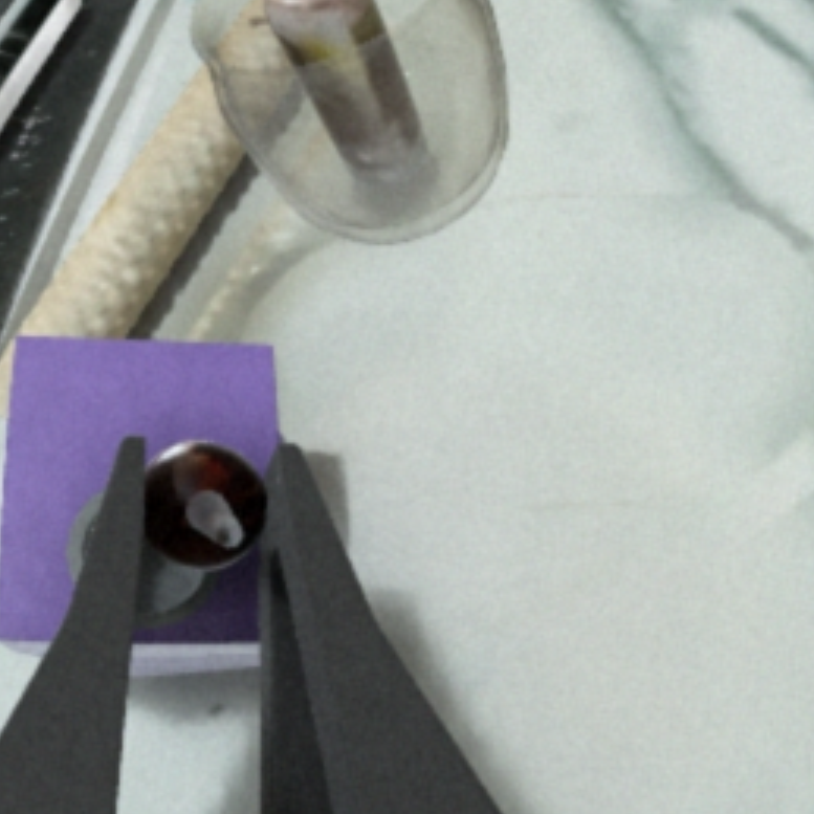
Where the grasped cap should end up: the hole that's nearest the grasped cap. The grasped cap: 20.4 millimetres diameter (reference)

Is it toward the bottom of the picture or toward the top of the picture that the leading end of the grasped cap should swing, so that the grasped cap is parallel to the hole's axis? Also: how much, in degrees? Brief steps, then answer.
Leading end at (195, 498)
30 mm back along its center line: (216, 520)
If it were straight, that would be at (220, 440)
The difference has a component of 76.0 px toward the bottom of the picture
At about 6.97 px/mm, that's 76.0 / 6.97 = 10.9 mm
Its tail end leans asin(10.9 / 30) = 21° that way, so its leading end points toward the top of the picture
=> Down, 21°

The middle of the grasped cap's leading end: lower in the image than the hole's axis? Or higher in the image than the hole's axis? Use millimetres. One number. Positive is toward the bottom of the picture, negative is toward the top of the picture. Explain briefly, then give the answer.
Leading end at (195, 498), hole at (145, 552)
Gap along the axis ≈ 5.9 mm
Pushed straight in, it lands at (191, 506)
Its miss has a component of 46.4 px toward the top of the picture
Scale that way ≈ 5.39 px/mm
Offset = 46.4 / 5.39 = 8.6 mm
=> -8.6
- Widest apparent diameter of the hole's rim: 127 px
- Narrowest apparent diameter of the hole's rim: 121 px
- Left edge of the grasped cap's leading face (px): (136, 496)
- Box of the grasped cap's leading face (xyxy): [136, 440, 252, 555]
